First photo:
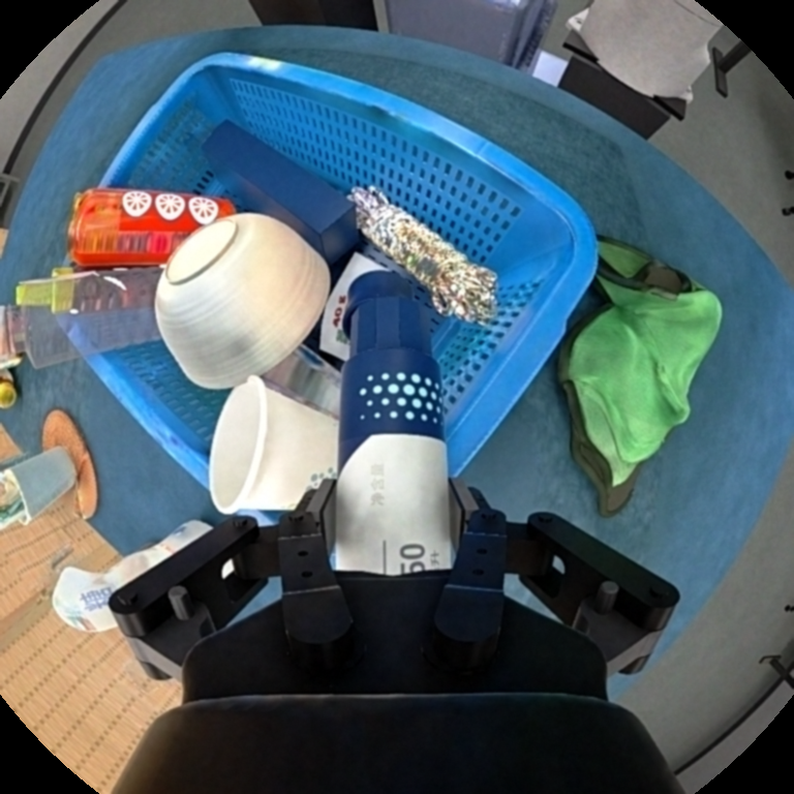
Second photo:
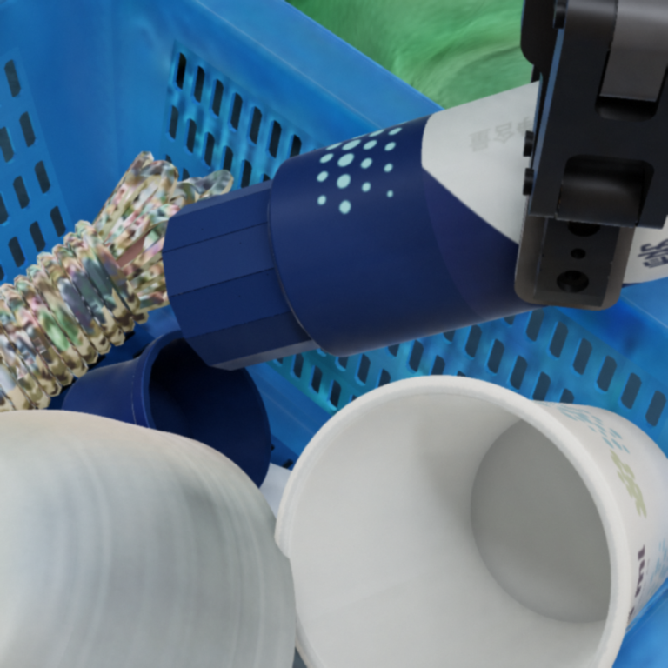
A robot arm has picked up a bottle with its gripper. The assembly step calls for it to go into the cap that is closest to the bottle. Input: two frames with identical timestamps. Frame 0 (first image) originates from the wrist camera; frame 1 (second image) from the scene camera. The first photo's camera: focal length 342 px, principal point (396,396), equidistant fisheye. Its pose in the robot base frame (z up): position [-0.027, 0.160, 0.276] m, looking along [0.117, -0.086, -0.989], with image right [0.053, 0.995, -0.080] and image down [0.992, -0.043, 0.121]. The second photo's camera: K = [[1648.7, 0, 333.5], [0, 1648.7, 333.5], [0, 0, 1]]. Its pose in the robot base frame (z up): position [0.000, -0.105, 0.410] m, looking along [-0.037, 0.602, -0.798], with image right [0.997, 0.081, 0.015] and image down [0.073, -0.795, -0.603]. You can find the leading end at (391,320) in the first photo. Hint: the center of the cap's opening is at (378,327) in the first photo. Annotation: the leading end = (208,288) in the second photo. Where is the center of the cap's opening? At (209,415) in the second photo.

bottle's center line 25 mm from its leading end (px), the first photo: (391,361)
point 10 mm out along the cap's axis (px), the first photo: (377,338)
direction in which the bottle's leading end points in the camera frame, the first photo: [-0.01, -0.93, 0.37]
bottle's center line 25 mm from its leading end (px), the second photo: (297,263)
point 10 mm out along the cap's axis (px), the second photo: (237,402)
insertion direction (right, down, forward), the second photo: [-0.76, 0.34, 0.56]
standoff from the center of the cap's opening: 25 mm
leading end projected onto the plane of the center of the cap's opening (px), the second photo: (137,323)
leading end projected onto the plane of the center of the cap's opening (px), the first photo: (392,291)

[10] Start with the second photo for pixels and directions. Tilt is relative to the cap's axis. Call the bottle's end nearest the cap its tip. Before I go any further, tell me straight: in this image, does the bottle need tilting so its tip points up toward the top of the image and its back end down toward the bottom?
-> No

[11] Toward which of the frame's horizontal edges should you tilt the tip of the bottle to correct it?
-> Toward the bottom edge

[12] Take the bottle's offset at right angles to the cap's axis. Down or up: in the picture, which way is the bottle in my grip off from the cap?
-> up

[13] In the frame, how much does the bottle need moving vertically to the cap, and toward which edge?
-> 29 mm, toward the bottom edge

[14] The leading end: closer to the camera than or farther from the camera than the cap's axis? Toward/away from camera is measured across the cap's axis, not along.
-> closer

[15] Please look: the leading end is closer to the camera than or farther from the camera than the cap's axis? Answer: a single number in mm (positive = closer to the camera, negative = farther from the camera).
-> 10

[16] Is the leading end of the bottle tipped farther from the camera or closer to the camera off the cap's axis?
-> closer

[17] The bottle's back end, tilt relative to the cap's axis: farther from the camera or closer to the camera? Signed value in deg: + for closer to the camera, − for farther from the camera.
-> -9
